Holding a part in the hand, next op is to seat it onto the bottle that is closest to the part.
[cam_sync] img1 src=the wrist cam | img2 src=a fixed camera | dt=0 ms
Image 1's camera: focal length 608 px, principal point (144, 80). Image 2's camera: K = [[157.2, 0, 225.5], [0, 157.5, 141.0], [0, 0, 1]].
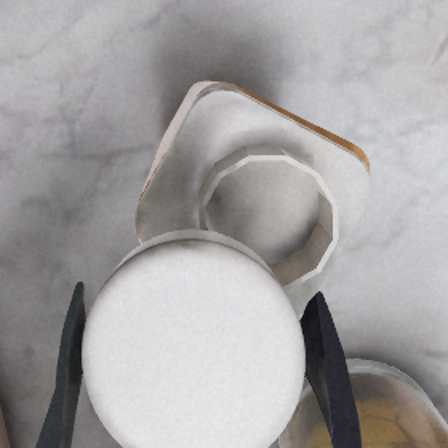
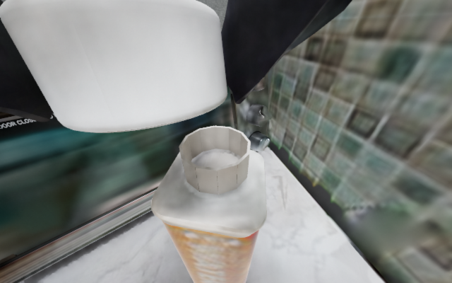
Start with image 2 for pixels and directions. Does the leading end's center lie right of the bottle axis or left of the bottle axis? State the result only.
left

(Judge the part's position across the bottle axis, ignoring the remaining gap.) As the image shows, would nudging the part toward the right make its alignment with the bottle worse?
No

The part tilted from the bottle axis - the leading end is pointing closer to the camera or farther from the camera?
closer

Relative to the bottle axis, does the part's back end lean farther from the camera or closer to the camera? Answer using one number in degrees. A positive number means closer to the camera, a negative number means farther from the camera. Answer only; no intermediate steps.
-9

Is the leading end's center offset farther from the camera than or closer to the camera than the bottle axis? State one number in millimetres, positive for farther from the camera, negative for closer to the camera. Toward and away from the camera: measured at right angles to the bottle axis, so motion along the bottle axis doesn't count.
-16.5

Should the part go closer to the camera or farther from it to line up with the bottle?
Farther
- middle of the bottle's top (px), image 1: (268, 223)
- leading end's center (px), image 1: (193, 329)
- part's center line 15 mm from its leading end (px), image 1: (193, 351)
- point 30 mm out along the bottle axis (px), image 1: (287, 262)
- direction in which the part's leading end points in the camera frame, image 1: [0.07, 0.12, 0.99]
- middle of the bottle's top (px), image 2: (215, 144)
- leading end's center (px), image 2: (157, 104)
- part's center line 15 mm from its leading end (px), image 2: (141, 45)
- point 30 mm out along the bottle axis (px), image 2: (211, 85)
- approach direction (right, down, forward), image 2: [0.01, 0.80, 0.60]
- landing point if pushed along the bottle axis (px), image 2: (177, 174)
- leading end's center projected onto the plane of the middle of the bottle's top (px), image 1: (191, 277)

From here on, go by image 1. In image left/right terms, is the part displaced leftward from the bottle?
Yes

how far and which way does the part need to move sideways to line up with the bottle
23.1 mm right
